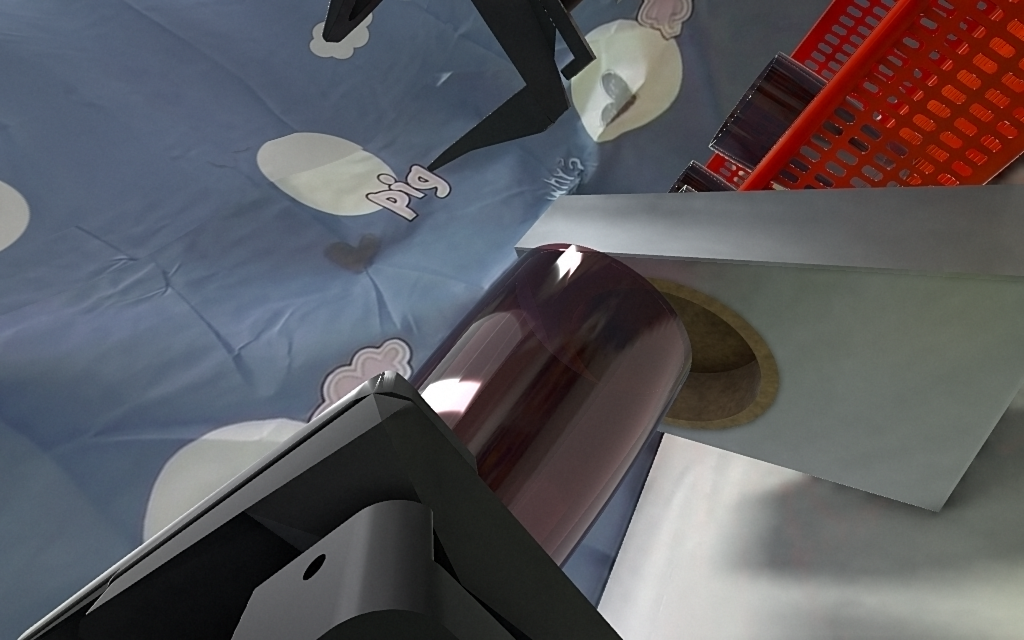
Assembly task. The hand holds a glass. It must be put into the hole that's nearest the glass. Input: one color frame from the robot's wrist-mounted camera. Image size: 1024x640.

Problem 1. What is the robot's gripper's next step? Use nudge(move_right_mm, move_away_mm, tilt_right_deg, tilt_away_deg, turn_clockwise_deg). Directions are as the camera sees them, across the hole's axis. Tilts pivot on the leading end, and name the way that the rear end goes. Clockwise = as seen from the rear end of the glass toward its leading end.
nudge(27.9, 17.8, 5, -2, 0)
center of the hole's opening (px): (655, 360)
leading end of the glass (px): (591, 327)
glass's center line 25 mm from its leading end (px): (556, 372)
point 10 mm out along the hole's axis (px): (647, 378)
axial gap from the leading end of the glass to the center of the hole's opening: 13 mm
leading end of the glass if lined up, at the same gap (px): (644, 384)
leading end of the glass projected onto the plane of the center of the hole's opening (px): (605, 304)
